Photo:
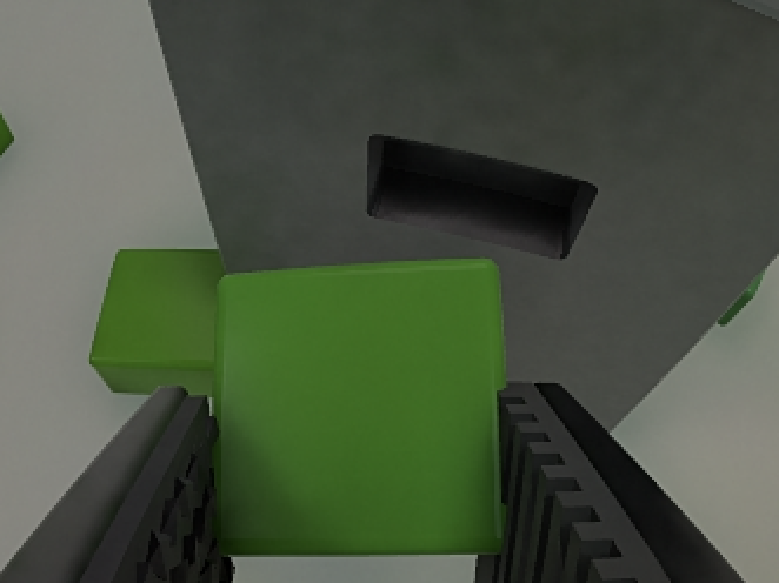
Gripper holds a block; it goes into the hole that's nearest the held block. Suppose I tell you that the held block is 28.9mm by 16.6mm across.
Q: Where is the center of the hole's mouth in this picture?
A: (475, 199)
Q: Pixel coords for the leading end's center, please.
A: (363, 289)
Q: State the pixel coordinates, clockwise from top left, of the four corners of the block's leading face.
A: (213, 271), (498, 253), (490, 309), (257, 321)
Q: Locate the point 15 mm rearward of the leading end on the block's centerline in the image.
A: (365, 422)
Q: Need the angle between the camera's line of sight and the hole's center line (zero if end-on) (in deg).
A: 49
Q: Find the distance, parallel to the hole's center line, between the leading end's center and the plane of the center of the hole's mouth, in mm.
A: 21.7 mm
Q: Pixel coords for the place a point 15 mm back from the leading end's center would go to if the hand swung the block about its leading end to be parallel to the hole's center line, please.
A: (328, 411)
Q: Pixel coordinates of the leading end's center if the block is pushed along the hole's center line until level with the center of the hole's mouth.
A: (402, 153)
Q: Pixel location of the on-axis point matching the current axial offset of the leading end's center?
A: (447, 335)
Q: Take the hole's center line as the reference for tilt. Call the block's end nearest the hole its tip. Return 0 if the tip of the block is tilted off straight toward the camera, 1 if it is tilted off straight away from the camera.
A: 0
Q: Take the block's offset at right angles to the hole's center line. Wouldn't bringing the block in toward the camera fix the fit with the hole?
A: No
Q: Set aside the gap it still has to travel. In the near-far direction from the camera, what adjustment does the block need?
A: Move it farther from the camera.
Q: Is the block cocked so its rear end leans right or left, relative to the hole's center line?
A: right
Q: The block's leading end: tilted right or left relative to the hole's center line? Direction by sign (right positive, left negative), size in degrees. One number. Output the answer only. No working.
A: -15
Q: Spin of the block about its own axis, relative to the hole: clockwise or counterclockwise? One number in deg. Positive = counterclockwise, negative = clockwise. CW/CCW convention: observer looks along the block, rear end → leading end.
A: +7
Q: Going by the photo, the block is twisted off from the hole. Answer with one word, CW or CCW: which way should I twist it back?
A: CW
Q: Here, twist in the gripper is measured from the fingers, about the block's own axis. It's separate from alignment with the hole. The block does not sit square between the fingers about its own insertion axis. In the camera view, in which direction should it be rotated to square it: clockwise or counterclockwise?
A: Clockwise
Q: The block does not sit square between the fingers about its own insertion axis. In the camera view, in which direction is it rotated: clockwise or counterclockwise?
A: Counterclockwise
